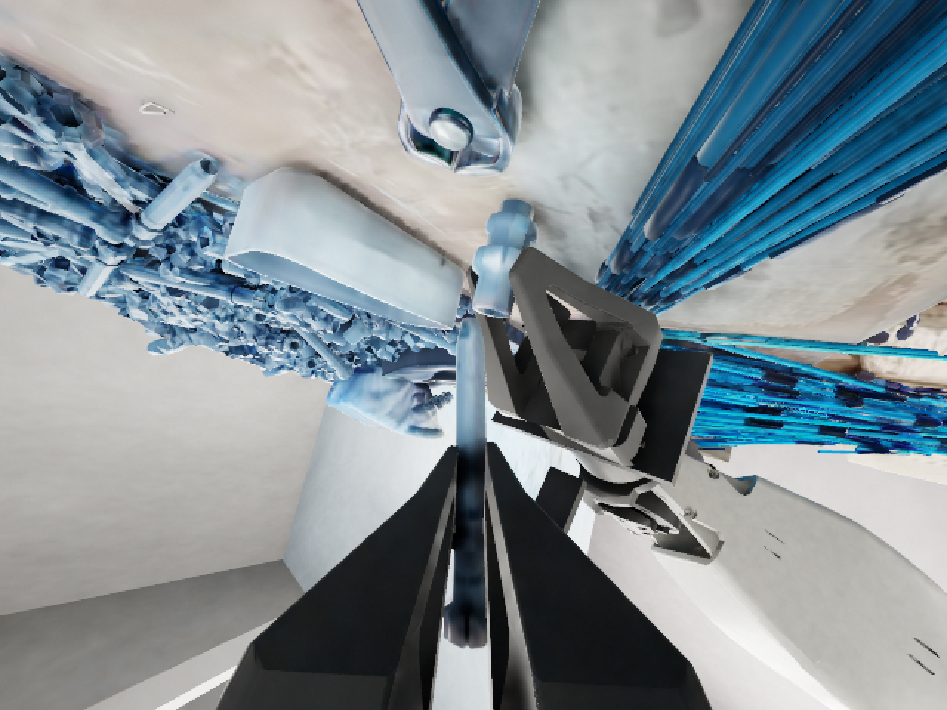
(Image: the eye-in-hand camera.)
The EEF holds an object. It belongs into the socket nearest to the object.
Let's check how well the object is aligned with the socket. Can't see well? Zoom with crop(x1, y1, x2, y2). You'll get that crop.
crop(380, 290, 530, 440)
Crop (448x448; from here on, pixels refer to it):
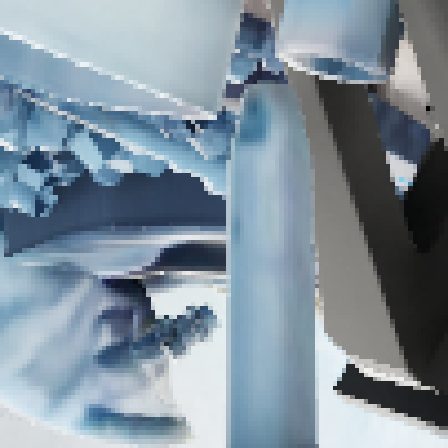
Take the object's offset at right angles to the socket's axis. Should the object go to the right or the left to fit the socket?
It should go to the right.
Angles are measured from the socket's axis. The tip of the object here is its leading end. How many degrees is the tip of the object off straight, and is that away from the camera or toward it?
12°, away from the camera
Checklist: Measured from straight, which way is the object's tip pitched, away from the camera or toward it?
The tip is pitched 12° away from the camera.
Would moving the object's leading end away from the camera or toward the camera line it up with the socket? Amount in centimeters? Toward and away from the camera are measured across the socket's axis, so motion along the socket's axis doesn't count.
Unclear from this view: probably between 0.30 cm toward and 0.80 cm away. A closer look or another angle would help.
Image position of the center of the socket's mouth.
(332,67)
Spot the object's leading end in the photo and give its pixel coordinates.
(269,92)
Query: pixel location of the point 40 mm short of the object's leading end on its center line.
(272,416)
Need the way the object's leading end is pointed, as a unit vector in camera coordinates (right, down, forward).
[-0.01, -0.96, 0.27]
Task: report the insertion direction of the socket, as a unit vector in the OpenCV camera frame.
[0.23, -0.97, 0.08]
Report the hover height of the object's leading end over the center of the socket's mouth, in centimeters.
0.50 cm
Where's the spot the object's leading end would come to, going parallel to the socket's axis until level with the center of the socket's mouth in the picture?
(278,54)
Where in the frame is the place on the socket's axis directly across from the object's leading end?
(323,105)
